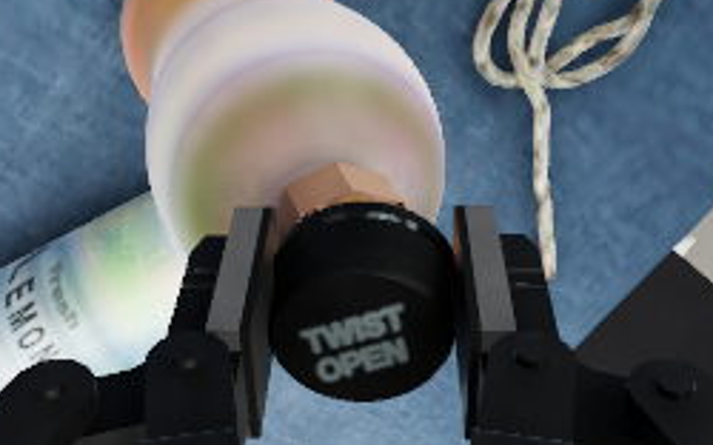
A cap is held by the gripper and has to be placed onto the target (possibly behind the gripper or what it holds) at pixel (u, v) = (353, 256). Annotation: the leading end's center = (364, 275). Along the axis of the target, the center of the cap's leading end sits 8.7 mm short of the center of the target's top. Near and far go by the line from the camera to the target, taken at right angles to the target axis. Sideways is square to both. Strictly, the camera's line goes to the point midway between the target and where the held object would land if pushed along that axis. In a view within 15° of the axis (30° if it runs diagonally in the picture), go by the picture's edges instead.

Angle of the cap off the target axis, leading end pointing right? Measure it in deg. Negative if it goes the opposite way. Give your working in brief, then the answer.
Leading end at (364, 275)
10 mm back along its center line: (363, 313)
If it were straight, that would be at (380, 303)
The difference has a component of 19.4 px left
At about 5.89 px/mm, that's 19.4 / 5.89 = 3.3 mm
Its rear end leans asin(3.3 / 10) = 19° that way, so its leading end points right
So: 19
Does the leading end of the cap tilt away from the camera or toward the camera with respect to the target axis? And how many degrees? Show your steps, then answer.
Leading end at (364, 275)
10 mm back along its center line: (363, 313)
If it were straight, that would be at (380, 303)
The difference has a component of 2.8 px away from the camera
At about 4.9 px/mm, that's 2.8 / 4.9 = 0.6 mm
Its rear end leans asin(0.6 / 10) = 3° that way, so its leading end points toward the camera
So: Toward, 3°
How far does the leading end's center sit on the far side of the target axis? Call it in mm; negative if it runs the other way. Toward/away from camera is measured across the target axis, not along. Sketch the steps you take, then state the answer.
Leading end at (364, 275), target at (353, 256)
Gap along the axis ≈ 8.7 mm
Pushed straight on, it lands at (352, 253)
Its miss has a component of 2.9 px toward the camera
Scale that way ≈ 4.64 px/mm
Offset = 2.9 / 4.64 = 0.6 mm
So: -0.6
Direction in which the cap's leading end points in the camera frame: [0.04, -0.63, 0.78]
